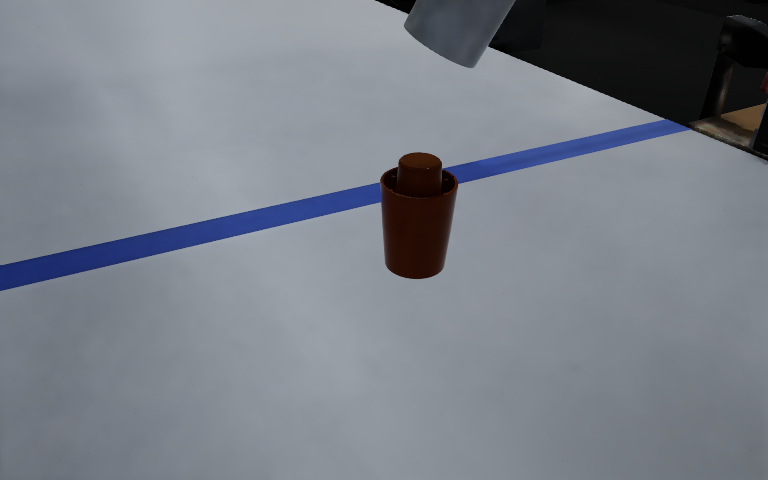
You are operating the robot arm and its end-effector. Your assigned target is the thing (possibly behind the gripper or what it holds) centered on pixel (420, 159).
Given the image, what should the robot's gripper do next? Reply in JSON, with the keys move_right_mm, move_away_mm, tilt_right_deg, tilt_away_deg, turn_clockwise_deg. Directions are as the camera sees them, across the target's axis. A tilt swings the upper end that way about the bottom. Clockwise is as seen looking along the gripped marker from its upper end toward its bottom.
{"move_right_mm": -2.6, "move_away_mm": -2.3, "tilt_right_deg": -27, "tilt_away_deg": -4, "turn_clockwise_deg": 0}

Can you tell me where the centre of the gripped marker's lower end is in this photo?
(439, 46)

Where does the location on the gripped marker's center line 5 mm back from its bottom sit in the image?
(451, 25)

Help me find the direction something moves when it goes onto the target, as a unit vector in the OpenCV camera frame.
[-0.02, 0.86, 0.51]

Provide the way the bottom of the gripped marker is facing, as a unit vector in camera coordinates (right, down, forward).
[-0.48, 0.77, 0.43]

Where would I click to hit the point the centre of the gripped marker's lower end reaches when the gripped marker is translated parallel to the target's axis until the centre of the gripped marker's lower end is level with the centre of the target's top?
(432, 156)
